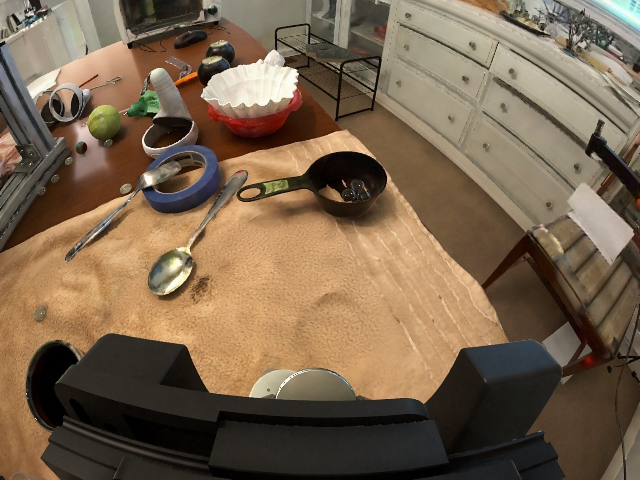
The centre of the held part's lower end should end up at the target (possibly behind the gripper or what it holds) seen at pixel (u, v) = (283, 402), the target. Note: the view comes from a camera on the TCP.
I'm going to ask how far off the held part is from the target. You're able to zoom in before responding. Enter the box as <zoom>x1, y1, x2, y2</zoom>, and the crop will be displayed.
<zoom>210, 260, 430, 480</zoom>
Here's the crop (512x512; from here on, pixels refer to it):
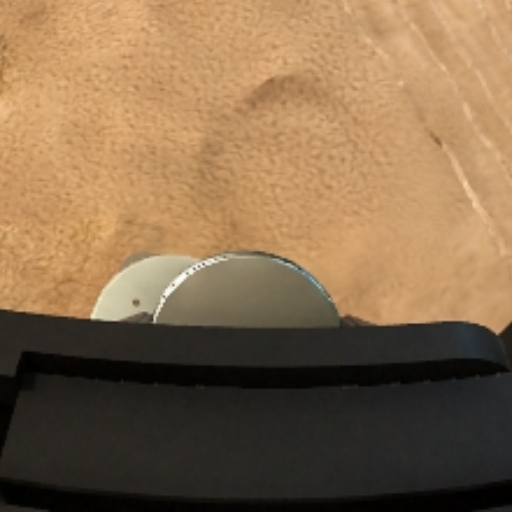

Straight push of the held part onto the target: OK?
No. Swing the held part's back end 10° toward the top of the picture, pivoting on its leading end. Shift the held part 0.0171 m to the left and 0.0024 m toward the top of the picture. Then slide it straight on.

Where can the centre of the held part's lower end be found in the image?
(245, 343)

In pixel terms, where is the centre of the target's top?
(171, 332)

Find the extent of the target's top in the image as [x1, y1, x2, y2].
[89, 254, 254, 412]

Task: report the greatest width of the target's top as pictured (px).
166

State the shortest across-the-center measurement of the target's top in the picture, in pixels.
157

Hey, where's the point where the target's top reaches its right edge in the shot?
(255, 334)

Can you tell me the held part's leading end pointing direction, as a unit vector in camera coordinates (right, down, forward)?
[-0.02, 0.42, 0.91]

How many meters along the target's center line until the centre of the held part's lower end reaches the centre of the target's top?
Hard to tell when looking along the axis: roughly 0.0000 to 0.0160 m. A side view would settle it.

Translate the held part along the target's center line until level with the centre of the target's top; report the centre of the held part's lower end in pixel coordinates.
(245, 344)
